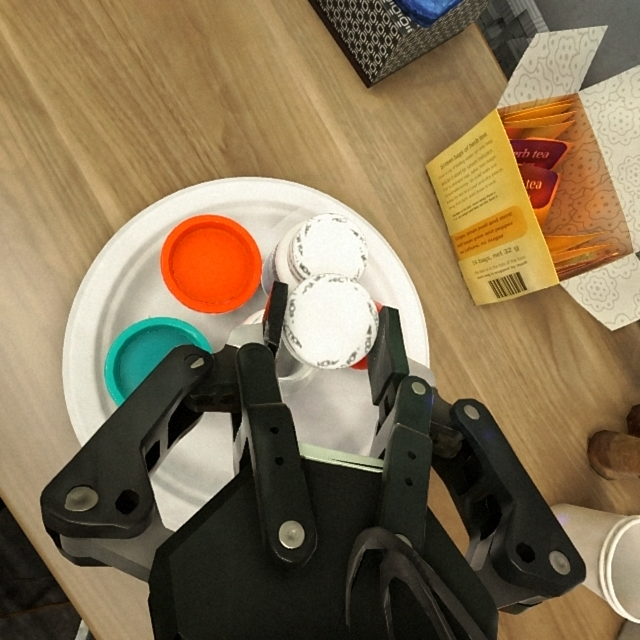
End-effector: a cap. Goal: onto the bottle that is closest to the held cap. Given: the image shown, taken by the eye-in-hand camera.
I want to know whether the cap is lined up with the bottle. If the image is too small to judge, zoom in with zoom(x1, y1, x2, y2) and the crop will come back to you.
zoom(200, 210, 400, 410)
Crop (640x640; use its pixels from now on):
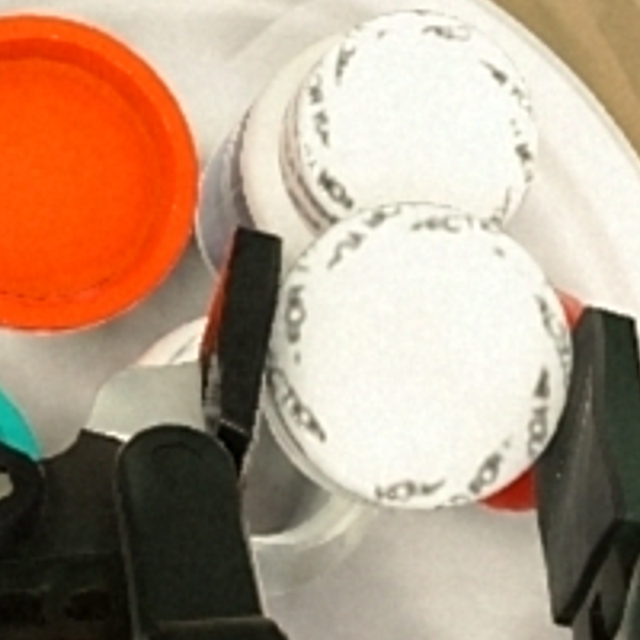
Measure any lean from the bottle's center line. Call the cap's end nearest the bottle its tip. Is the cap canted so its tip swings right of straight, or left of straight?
Right
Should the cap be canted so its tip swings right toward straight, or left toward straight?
Left
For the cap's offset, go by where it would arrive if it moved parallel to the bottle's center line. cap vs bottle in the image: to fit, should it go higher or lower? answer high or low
low
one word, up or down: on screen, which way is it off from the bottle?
up
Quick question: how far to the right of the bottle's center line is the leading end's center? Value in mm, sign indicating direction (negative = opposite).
11.4
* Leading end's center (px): (396, 370)
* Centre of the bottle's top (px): (282, 447)
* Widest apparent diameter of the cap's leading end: 279 px
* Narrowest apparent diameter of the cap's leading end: 268 px
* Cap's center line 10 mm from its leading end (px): (411, 361)
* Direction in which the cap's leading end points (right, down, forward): [-0.19, 0.13, 0.97]
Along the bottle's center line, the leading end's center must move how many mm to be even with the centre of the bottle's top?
Unclear from nearly end-on: roughly 0 to 22 mm. A side view would settle it.
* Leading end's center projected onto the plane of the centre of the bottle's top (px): (357, 382)
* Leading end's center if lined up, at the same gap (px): (314, 442)
